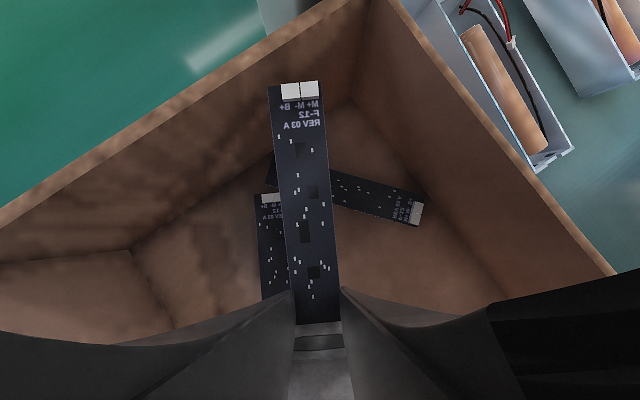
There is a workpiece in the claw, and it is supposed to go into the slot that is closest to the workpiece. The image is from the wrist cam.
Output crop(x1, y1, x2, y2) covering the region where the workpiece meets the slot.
crop(140, 100, 440, 400)
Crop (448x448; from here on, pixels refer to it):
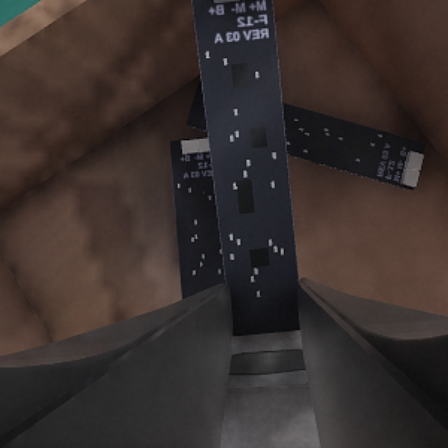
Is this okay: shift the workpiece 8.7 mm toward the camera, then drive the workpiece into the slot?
No. Tilt the workpiece's rear end 5 deg toward the camera, pivoting on its leading end. Then make that move, and push it straight in.
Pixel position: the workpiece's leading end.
x=267, y=332
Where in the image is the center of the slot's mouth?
x=271, y=362
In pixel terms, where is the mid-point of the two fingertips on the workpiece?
x=261, y=294
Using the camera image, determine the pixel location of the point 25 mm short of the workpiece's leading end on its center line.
x=258, y=246
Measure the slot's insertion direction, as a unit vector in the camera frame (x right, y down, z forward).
[0.07, 0.98, 0.21]
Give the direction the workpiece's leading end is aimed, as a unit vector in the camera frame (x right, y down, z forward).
[0.10, 0.99, 0.13]
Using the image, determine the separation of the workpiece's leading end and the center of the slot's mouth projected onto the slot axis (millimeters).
1.7 mm
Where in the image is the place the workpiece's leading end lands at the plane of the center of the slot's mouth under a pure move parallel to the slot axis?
x=268, y=337
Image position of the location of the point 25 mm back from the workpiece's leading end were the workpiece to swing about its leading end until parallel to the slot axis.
x=260, y=249
